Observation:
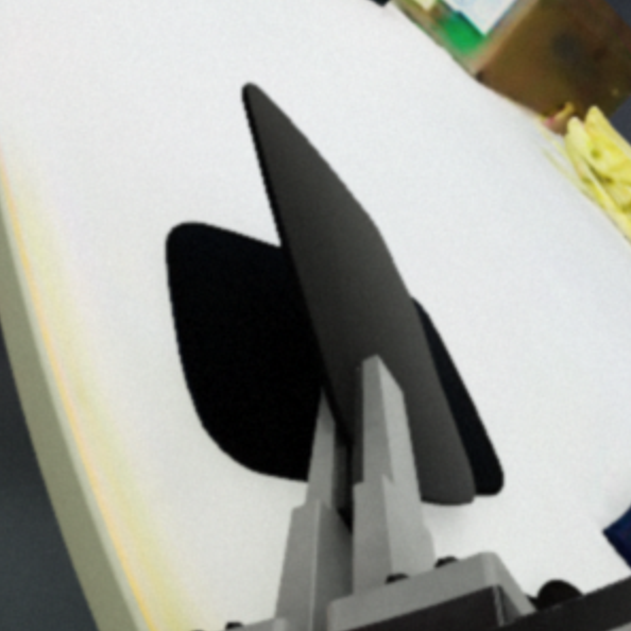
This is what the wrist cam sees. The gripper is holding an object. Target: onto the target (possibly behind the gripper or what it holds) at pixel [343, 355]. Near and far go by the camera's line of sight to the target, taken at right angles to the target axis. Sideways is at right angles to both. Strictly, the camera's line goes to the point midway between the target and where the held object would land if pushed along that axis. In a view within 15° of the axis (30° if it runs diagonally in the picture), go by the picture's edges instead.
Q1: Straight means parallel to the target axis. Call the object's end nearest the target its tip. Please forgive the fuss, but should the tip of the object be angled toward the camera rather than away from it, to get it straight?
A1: No

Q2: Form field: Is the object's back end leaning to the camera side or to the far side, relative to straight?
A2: The back end leans 13° to the far side.

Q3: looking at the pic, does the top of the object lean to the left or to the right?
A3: right

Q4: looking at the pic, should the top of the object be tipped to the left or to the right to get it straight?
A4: left

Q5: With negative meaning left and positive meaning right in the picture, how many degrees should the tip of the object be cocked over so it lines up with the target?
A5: 22°

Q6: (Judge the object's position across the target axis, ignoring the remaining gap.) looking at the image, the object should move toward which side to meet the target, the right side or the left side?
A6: the right side

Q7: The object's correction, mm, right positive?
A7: 4 mm

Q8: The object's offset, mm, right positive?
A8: -4 mm

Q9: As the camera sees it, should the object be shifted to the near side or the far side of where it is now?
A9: the far side
